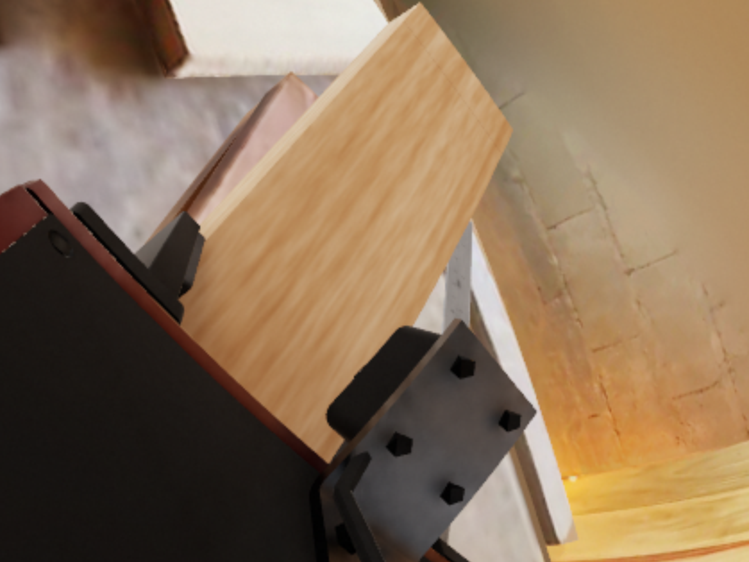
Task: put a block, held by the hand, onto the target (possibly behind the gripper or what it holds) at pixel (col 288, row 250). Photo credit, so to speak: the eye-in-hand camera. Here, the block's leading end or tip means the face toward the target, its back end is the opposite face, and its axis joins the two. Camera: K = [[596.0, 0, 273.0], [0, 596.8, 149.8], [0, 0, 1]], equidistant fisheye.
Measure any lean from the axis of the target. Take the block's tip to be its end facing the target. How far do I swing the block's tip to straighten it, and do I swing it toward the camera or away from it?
8°, toward the camera
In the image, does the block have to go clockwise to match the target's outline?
No.
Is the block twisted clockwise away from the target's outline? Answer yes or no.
Yes
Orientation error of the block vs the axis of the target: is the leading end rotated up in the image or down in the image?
Up
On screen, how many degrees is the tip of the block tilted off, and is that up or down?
7°, up
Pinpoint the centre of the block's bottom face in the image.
[334, 226]
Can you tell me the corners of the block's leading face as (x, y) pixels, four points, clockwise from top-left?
[387, 23], [478, 144], [246, 513], [72, 361]
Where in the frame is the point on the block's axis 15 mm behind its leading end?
[360, 217]
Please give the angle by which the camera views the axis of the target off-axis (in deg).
42
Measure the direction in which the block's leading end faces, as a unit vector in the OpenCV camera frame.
[-0.54, 0.29, 0.79]
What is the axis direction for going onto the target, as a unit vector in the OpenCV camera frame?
[-0.58, 0.43, 0.69]
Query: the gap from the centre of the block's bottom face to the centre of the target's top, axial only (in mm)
29.1
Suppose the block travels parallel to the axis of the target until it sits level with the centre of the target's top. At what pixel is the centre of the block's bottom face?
[286, 251]
